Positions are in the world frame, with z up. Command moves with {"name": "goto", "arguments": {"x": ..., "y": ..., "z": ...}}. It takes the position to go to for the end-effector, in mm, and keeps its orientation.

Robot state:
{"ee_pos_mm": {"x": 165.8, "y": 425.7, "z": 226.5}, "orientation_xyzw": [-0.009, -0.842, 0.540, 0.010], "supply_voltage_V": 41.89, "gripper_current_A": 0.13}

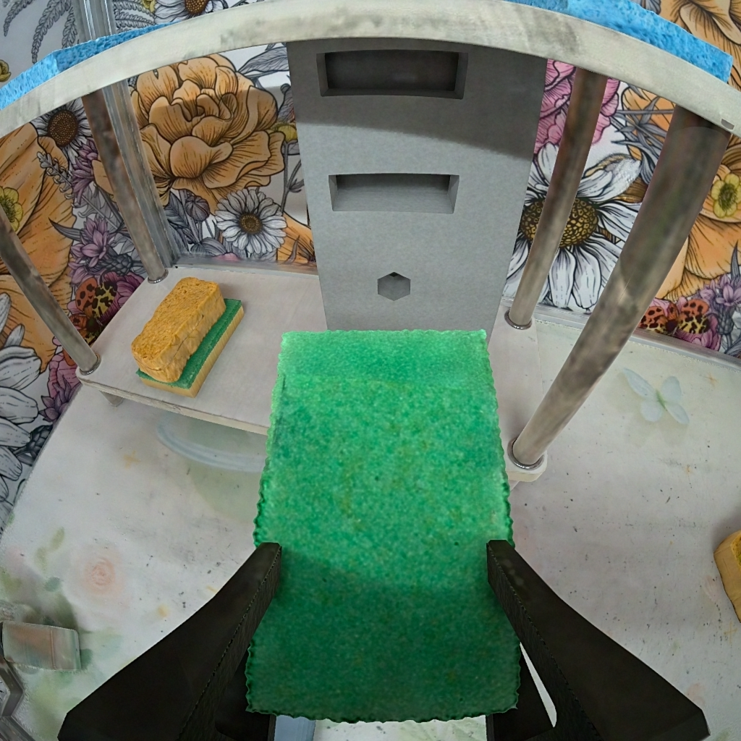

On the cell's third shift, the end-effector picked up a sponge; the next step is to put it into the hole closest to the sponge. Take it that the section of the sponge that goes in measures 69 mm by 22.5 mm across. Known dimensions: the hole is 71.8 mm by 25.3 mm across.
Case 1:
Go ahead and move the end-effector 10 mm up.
{"name": "goto", "arguments": {"x": 165.8, "y": 425.7, "z": 236.5}}
